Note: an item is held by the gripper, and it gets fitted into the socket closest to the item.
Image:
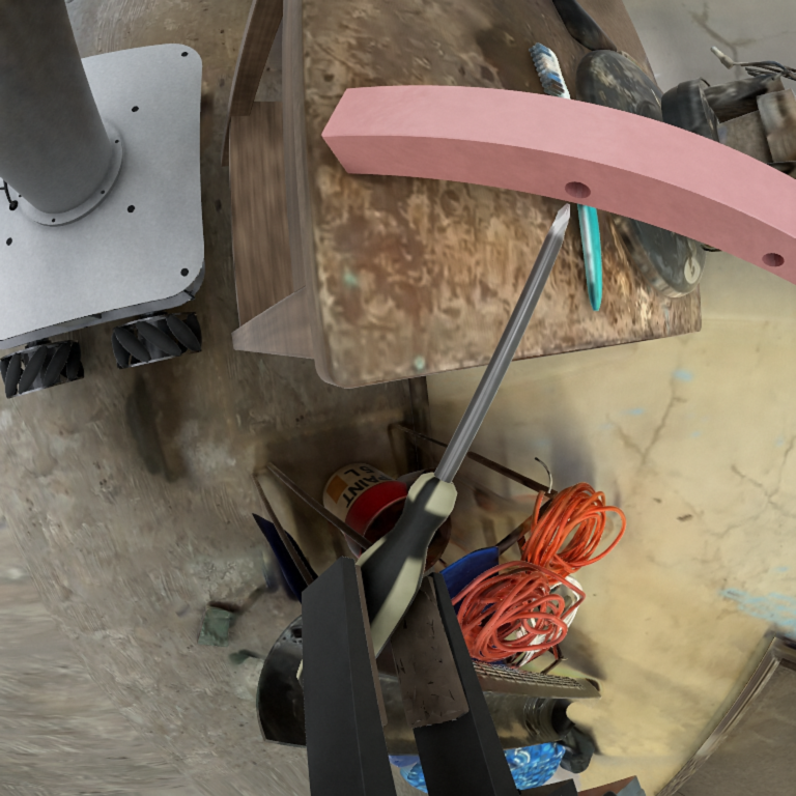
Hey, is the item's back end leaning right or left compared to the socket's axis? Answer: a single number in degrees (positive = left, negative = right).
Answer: 10
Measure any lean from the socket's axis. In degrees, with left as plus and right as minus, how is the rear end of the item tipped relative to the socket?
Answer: +10°
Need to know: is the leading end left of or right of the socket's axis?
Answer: left
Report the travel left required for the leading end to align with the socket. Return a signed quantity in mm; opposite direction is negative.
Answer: -2.3
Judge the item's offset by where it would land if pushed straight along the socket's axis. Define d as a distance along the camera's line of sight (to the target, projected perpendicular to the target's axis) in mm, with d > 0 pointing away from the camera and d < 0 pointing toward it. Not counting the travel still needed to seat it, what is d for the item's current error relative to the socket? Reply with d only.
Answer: -4.1
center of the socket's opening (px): [577, 190]
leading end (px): [568, 204]
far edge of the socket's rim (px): [576, 197]
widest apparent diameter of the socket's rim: 27 px
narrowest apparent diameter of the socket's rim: 16 px
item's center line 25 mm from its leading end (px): [541, 268]
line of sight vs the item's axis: 56°
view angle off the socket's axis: 52°
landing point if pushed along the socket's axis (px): [572, 181]
